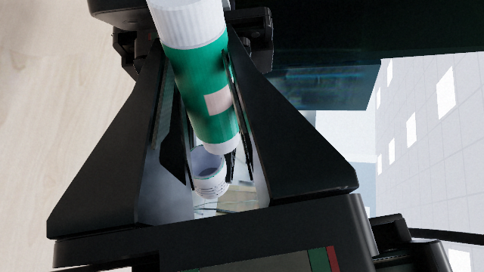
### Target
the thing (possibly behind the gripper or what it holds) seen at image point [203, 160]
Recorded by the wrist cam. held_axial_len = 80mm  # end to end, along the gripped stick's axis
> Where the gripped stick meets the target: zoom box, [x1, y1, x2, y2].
[170, 10, 350, 190]
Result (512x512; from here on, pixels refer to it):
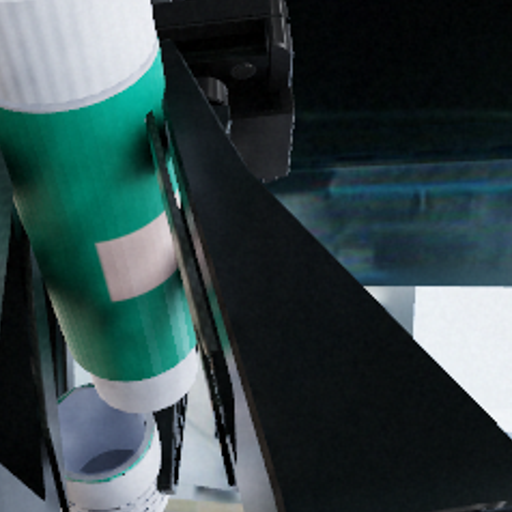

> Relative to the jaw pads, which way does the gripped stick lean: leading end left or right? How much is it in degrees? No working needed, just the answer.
0.5 degrees right

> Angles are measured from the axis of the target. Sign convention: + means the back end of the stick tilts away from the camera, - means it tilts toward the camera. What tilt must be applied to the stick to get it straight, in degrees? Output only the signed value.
-2.1

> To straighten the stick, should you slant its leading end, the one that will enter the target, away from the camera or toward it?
away

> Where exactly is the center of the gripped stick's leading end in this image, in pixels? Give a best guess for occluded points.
(145, 369)

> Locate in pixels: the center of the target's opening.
(95, 429)

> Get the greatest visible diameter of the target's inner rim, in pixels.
103

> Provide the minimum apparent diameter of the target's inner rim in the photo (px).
85

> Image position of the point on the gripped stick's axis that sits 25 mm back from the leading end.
(121, 278)

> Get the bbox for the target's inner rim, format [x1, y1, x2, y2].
[44, 387, 146, 474]

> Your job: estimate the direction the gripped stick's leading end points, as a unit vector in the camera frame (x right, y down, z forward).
[0.10, 0.61, 0.79]

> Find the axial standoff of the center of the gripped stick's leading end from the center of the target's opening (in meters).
0.0198

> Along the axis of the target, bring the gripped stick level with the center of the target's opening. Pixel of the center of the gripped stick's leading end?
(158, 423)

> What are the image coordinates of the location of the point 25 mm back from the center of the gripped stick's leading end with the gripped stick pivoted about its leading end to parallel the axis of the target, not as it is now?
(124, 281)
